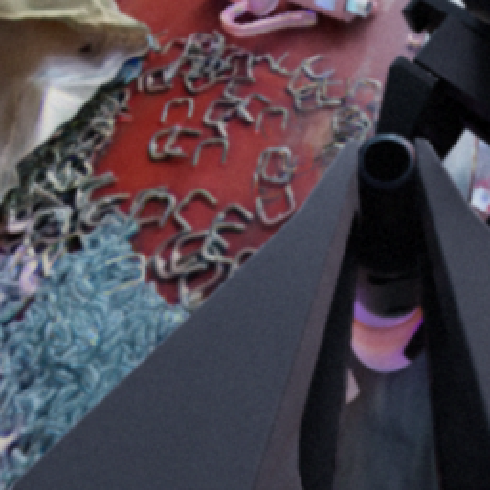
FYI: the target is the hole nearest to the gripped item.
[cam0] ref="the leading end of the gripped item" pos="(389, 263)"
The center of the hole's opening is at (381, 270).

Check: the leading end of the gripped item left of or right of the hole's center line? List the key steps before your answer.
Leading end at (389, 263), hole at (381, 270)
Gap along the axis ≈ 8.4 mm
Pushed straight in, it lands at (390, 273)
Its miss has a component of 8.1 px right
Scale that way ≈ 3.26 px/mm
Offset = 8.1 / 3.26 = 2.5 mm
Answer: right

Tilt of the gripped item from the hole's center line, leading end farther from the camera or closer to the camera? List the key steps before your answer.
Leading end at (389, 263)
50 mm back along its center line: (386, 166)
If it were straight, that would be at (385, 182)
The difference has a component of 16.2 px farther from the camera
At about 4.38 px/mm, that's 16.2 / 4.38 = 3.7 mm
Its top leans asin(3.7 / 50) = 4° that way, so its leading end points closer to the camera
Answer: closer
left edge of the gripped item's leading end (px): (343, 267)
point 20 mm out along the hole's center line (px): (379, 246)
